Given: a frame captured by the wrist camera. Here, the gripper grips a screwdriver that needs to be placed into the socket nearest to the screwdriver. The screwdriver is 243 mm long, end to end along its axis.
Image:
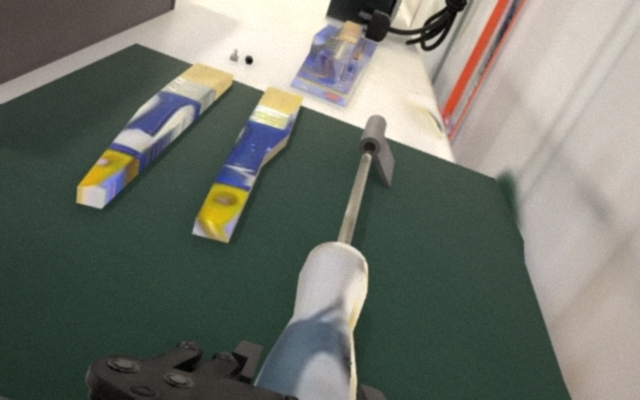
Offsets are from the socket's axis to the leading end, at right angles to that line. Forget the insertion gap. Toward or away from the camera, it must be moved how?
Toward the camera
